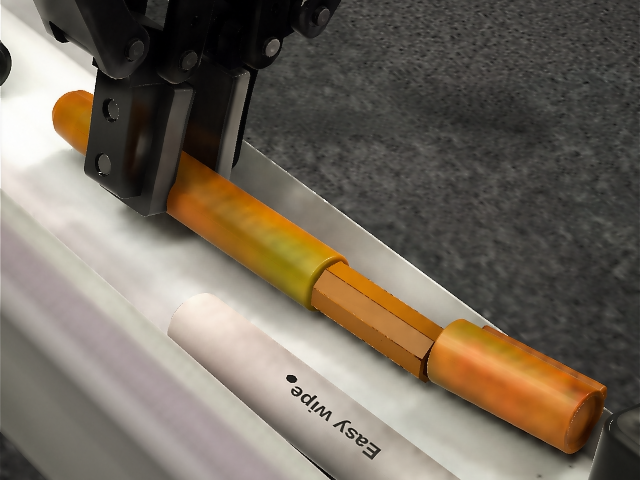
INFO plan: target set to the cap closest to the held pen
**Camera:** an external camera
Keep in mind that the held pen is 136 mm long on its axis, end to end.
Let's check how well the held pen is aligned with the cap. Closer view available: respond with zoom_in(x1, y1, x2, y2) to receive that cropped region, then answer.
zoom_in(290, 210, 550, 470)
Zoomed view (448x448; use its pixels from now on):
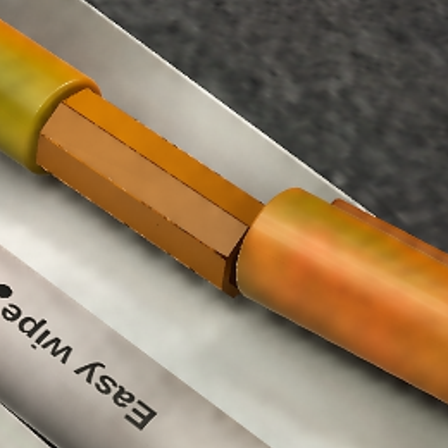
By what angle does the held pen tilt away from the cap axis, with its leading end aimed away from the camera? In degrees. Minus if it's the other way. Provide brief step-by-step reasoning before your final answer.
Leading end at (255, 255)
30 mm back along its center line: (97, 149)
If it were straight, that would be at (86, 164)
The difference has a component of 1.5 px farther from the camera
At about 3.57 px/mm, that's 1.5 / 3.57 = 0.4 mm
Its rear end leans asin(0.4 / 30) = 1° that way, so its leading end points closer to the camera
Answer: -1
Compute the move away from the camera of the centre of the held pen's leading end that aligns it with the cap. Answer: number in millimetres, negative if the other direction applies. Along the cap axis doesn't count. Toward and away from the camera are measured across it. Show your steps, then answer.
Leading end at (255, 255), cap at (272, 242)
Gap along the axis ≈ 2.3 mm
Pushed straight in, it lands at (268, 263)
Its miss has a component of 6.8 px farther from the camera
Scale that way ≈ 3.33 px/mm
Offset = 6.8 / 3.33 = 2.0 mm
Answer: -2.0
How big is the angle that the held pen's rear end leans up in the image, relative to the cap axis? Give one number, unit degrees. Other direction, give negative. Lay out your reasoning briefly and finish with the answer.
Leading end at (255, 255)
30 mm back along its center line: (97, 149)
If it were straight, that would be at (86, 164)
The difference has a component of 18.1 px up in the image
At about 7.12 px/mm, that's 18.1 / 7.12 = 2.5 mm
Its rear end leans asin(2.5 / 30) = 5° that way, so its leading end points down in the image
Answer: 5
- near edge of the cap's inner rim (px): (249, 229)
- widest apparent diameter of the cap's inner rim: 109 px
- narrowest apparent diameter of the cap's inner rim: 49 px
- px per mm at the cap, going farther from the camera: 3.3
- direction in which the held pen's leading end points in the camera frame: [0.71, 0.46, -0.53]
